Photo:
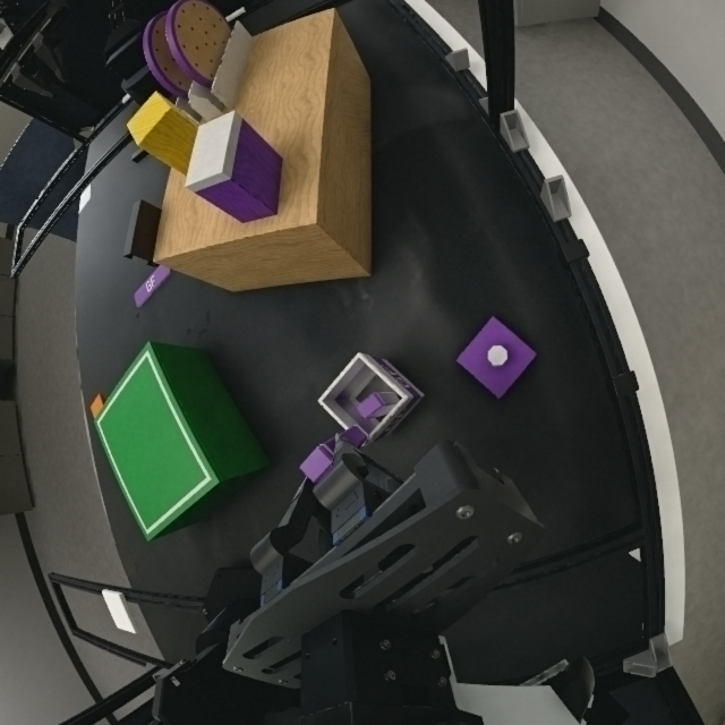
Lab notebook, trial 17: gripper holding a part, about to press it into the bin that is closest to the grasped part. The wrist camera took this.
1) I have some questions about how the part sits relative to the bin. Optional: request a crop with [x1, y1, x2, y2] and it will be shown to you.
[280, 330, 510, 560]
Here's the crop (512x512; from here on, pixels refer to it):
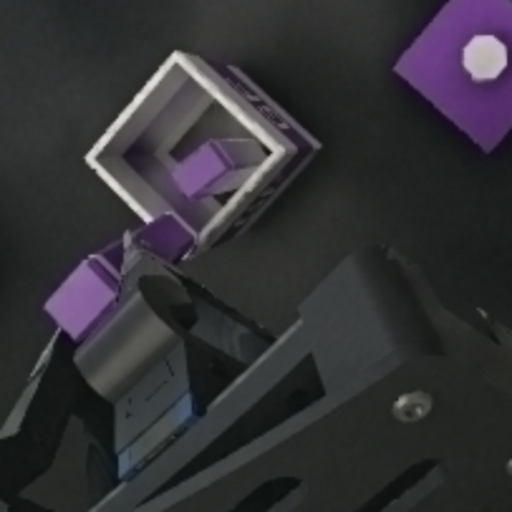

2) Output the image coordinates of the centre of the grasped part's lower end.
(168, 243)

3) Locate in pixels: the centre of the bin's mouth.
(180, 155)

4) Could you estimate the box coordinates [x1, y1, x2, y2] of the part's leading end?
[134, 206, 204, 278]

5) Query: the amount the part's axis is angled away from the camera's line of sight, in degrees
23.7

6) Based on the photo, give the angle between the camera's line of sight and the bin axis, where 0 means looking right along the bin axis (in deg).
18.7

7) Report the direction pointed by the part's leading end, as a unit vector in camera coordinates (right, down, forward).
[0.31, -0.03, 0.95]

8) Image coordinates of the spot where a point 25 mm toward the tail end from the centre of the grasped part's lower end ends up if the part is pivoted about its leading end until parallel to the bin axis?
(139, 254)

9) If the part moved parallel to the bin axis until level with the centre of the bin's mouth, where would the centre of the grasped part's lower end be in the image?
(183, 237)

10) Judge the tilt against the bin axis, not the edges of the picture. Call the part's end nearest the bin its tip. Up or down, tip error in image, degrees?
Up 5.6°

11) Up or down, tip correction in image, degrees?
Down 5.6°

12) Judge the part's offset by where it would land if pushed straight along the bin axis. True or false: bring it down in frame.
False
